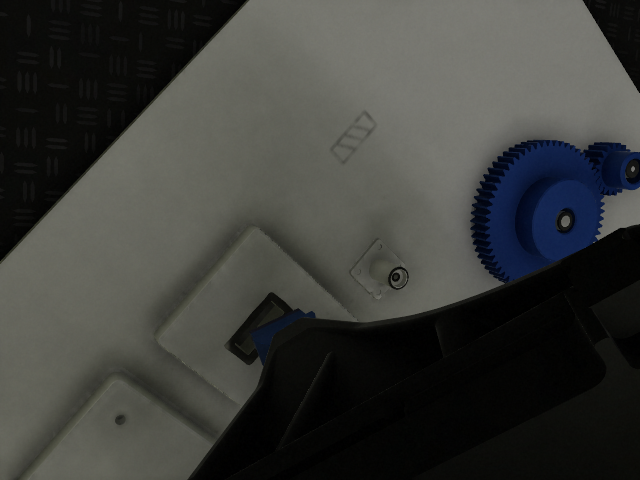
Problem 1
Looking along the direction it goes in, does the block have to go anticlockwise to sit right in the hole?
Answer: Yes
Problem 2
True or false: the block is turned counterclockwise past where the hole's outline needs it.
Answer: False
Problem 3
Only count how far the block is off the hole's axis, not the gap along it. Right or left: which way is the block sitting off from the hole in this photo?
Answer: right
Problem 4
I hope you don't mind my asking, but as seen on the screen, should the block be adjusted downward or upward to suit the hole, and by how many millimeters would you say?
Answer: Downward, 3 mm
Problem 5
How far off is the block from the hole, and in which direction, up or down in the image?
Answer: 3 mm up
